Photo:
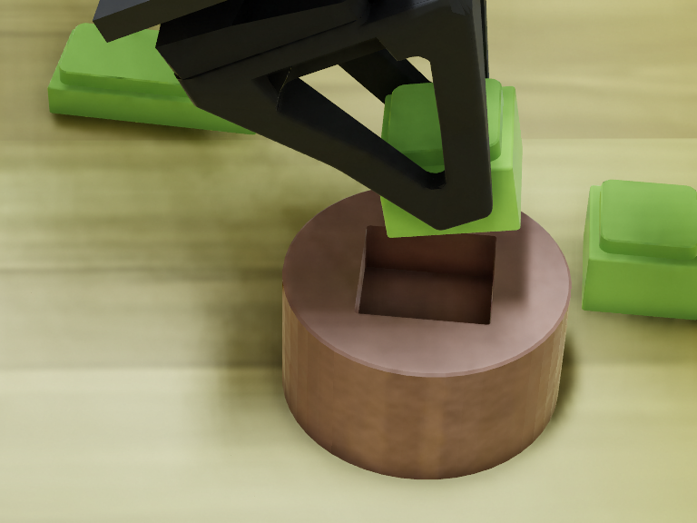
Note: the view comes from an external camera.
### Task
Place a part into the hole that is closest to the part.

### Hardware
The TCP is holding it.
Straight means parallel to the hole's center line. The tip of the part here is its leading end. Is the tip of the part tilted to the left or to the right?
The tip is tilted to the right.
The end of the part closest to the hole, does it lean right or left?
It leans right.
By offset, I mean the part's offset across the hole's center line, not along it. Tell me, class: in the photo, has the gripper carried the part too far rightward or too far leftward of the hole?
It has carried it too far rightward.
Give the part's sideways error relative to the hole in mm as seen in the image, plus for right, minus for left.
+5.8 mm
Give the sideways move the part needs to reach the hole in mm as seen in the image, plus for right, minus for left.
-5.8 mm
